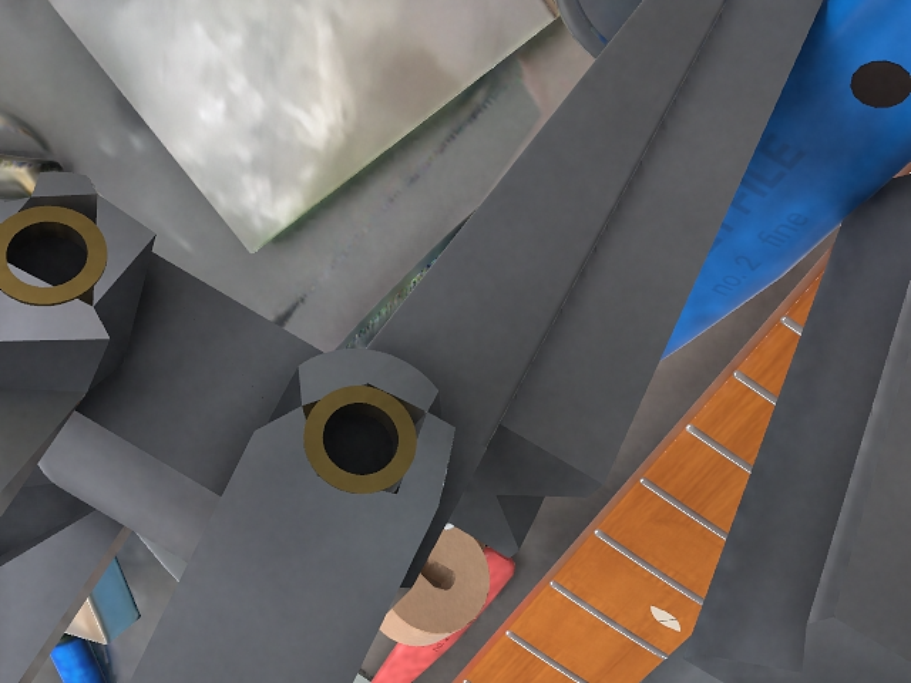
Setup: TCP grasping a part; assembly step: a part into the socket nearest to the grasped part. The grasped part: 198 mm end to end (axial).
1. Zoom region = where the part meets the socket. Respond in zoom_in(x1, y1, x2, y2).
zoom_in(350, 490, 500, 640)
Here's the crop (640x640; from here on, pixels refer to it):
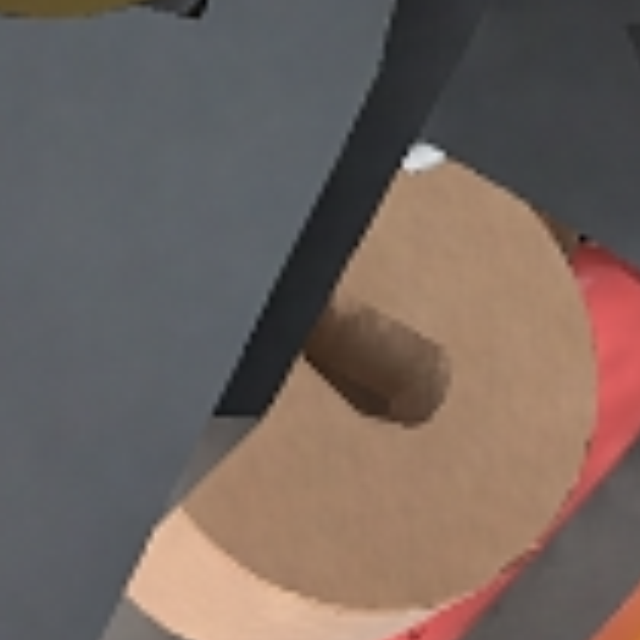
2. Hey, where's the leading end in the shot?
(405, 157)
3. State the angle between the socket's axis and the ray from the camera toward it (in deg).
20°
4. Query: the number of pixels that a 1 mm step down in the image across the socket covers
14.4
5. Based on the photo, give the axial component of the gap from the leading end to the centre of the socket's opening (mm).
32.1 mm
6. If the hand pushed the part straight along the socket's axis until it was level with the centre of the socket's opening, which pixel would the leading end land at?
(274, 277)
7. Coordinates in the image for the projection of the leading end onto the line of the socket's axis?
(507, 249)
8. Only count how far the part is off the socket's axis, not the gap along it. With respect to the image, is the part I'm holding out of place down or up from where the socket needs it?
up
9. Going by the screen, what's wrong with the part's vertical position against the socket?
It's high
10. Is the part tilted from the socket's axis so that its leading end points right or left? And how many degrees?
Hard to tell from this view: probably between 15° left and 26° right. A closer look or another angle would help.
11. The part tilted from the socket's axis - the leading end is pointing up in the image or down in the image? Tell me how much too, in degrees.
Unclear from this view: somewhere between 17° up and 24° down. I'd look again from closer, or from another side.
